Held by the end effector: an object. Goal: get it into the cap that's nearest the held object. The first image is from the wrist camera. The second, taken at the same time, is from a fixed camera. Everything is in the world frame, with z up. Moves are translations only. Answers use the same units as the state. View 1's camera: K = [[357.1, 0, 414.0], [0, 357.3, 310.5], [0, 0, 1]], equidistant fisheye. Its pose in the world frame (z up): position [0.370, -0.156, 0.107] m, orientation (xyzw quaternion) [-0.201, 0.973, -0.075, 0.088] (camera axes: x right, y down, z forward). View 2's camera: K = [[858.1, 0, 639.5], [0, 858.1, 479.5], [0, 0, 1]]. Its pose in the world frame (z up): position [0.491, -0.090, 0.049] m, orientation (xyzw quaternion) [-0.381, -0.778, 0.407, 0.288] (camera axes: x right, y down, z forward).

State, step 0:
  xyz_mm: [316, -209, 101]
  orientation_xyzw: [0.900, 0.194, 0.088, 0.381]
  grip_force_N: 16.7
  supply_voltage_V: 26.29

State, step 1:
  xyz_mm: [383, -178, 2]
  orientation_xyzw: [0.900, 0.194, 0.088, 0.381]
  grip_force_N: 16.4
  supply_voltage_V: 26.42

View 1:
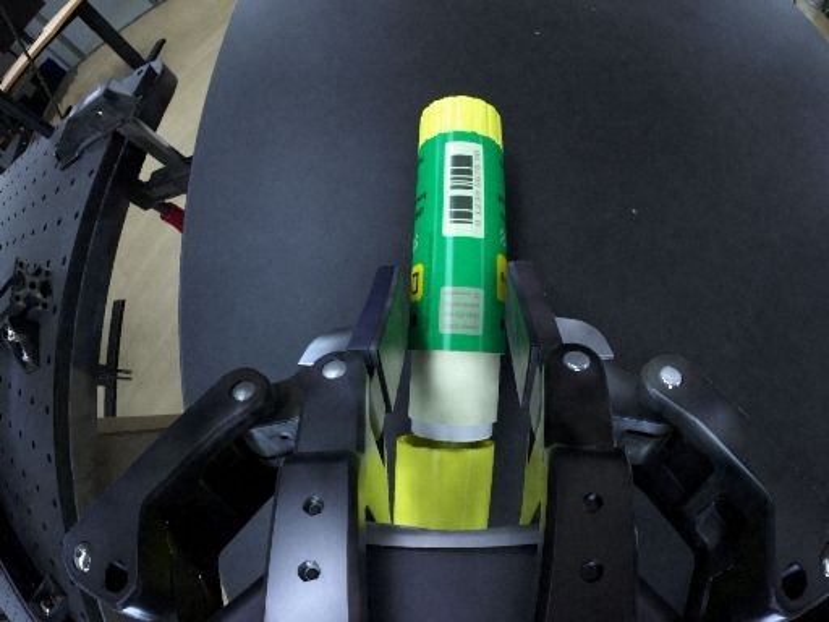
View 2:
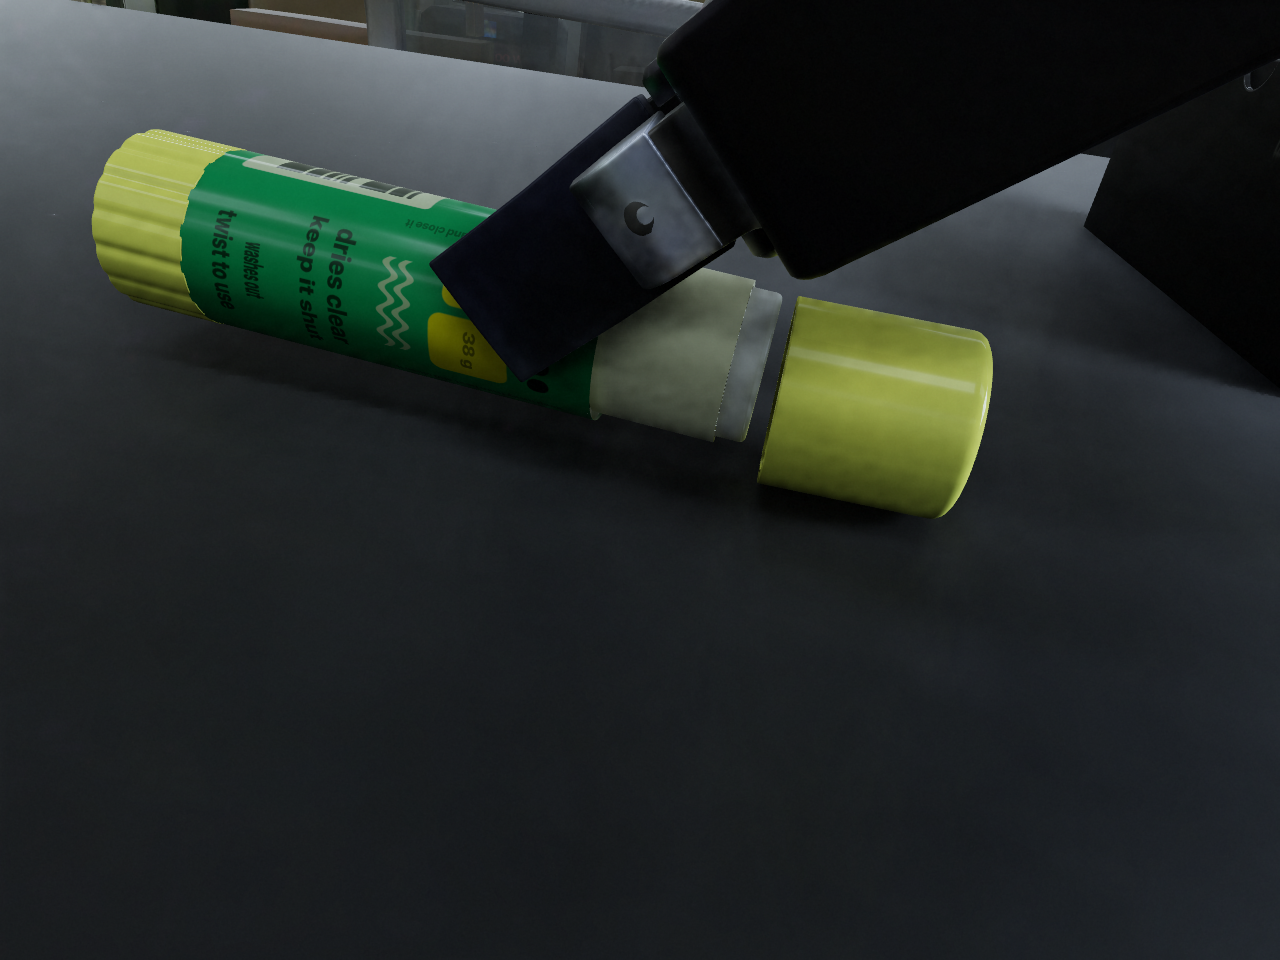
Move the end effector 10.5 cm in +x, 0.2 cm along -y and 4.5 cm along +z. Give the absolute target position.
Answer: [488, -180, 47]
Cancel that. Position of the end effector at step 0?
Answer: [316, -209, 101]
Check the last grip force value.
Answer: 16.4 N
